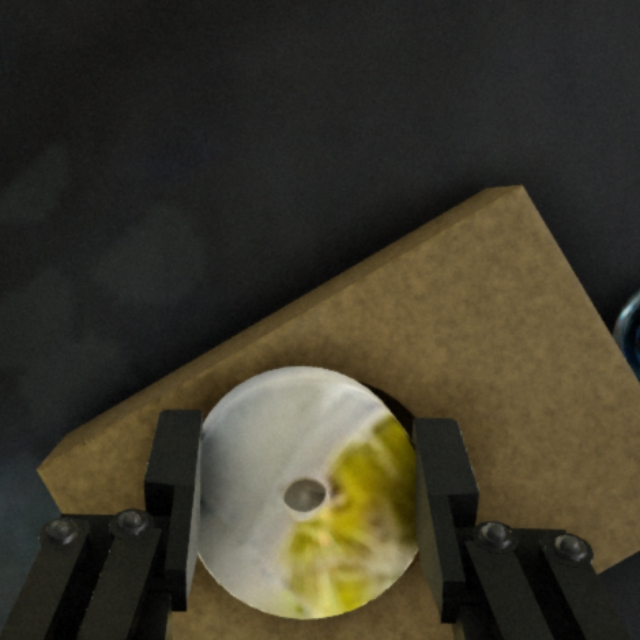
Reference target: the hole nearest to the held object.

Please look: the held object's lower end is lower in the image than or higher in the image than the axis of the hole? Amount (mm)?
Higher, 3 mm
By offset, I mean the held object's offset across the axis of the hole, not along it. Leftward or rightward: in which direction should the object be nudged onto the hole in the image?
Rightward
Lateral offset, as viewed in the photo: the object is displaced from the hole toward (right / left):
Left
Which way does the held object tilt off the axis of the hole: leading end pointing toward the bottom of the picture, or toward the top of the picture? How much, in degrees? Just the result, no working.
Down, 1.1 deg
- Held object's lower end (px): [301, 476]
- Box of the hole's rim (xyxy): [217, 377, 443, 600]
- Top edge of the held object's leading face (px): [301, 365]
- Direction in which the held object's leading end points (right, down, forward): [0.03, 0.00, 1.00]
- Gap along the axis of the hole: 1 mm
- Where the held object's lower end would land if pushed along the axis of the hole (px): [301, 474]
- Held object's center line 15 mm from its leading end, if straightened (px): [304, 498]
